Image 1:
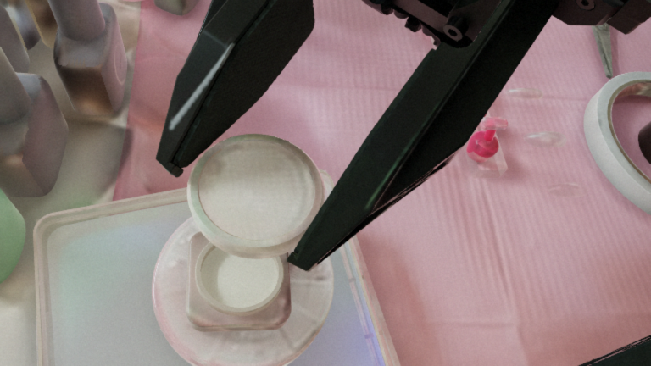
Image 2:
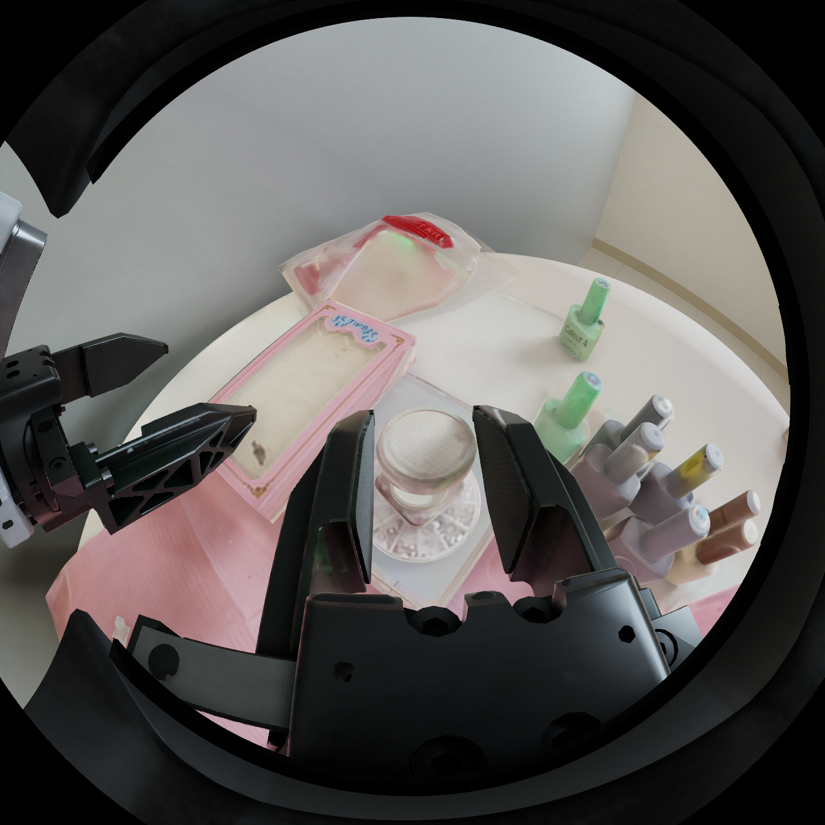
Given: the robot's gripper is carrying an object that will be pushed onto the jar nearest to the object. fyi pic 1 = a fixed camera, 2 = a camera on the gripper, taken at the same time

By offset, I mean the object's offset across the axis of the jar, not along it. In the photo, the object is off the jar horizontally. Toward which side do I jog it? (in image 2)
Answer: The left side

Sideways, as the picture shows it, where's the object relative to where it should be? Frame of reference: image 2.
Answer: Too far right

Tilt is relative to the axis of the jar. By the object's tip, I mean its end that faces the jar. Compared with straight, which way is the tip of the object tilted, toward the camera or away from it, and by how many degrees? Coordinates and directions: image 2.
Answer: Toward the camera, 5°

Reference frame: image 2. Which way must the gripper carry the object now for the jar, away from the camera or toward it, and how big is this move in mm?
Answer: Away from the camera, 5.9 mm.

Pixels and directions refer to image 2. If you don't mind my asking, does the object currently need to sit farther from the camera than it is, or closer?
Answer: farther
